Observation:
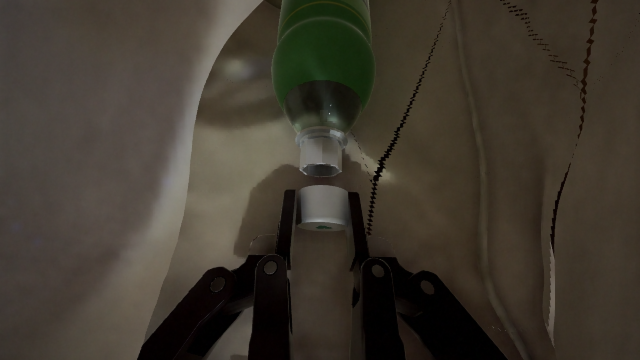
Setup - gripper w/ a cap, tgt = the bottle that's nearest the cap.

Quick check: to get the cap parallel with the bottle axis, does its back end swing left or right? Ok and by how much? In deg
0 deg
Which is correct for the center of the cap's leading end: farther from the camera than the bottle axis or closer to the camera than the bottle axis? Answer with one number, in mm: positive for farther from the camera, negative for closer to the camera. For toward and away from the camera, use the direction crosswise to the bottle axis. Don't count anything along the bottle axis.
5.3
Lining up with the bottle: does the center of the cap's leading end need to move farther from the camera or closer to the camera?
closer
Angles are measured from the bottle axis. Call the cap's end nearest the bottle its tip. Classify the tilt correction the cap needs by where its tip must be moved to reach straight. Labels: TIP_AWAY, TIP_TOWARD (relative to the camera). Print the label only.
TIP_TOWARD
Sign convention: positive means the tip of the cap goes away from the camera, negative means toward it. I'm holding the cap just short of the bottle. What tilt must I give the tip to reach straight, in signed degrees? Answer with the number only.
-6
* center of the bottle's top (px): (320, 170)
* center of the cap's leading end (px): (323, 194)
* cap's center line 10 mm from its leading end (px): (322, 211)
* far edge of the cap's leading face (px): (322, 202)
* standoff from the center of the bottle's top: 12.9 mm
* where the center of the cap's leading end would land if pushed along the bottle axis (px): (324, 174)
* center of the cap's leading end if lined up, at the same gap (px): (319, 192)
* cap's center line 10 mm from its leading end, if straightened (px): (322, 211)
